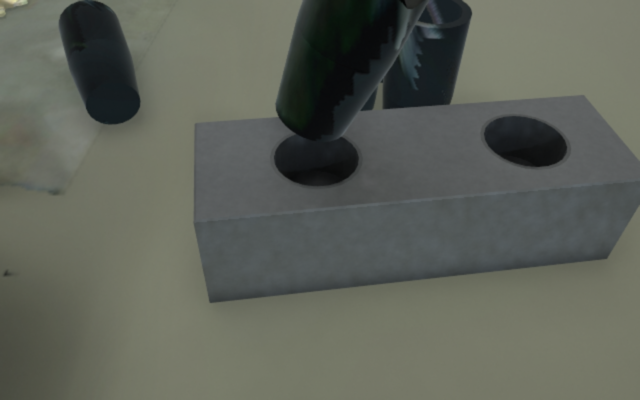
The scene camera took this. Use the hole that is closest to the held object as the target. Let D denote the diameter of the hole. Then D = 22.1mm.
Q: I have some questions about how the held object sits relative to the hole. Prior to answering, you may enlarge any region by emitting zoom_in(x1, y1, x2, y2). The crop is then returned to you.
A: zoom_in(160, 0, 450, 290)
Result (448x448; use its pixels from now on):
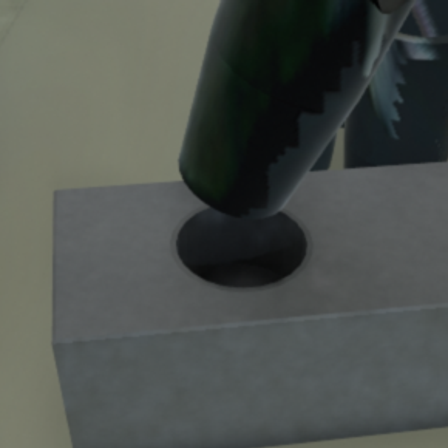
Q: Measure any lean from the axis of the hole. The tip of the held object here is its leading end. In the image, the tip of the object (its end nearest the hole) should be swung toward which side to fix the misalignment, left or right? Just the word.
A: right
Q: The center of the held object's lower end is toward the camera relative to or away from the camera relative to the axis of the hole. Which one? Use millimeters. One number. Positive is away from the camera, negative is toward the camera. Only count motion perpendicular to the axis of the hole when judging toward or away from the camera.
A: 1
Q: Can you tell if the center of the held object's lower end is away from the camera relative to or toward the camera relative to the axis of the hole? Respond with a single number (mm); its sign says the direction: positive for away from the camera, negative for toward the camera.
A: 1
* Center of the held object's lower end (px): (234, 175)
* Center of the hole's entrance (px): (241, 242)
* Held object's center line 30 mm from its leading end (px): (307, 17)
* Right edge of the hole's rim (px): (307, 244)
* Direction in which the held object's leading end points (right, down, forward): [-0.34, 0.60, 0.73]
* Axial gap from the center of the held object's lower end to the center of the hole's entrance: 13 mm
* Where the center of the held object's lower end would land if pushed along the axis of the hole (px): (233, 237)
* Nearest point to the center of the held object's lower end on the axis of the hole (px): (243, 180)
